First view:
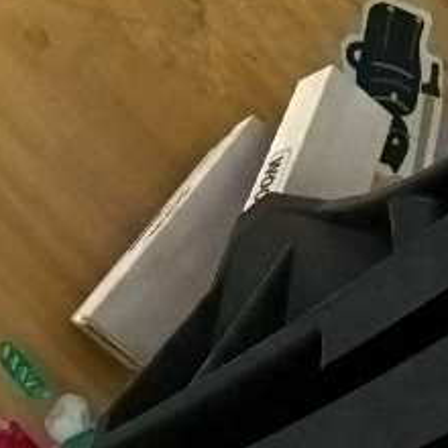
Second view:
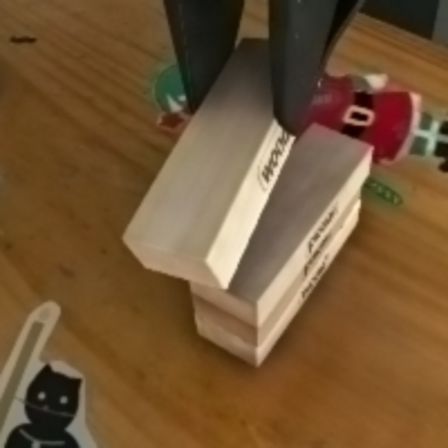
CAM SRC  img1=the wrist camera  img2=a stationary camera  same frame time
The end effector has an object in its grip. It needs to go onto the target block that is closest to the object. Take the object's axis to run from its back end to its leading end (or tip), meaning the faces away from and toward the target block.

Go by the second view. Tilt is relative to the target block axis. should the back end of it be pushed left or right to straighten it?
right
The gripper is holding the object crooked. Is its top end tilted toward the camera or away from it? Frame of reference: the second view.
toward
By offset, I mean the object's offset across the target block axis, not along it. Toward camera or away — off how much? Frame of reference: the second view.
6.0 mm toward the camera.
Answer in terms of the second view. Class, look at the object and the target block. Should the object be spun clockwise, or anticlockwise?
clockwise
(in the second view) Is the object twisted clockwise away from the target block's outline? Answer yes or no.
No
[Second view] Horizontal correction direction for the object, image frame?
right
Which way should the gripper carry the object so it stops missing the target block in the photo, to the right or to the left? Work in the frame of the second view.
It should carry it to the right.
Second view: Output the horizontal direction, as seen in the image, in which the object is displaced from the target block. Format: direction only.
left
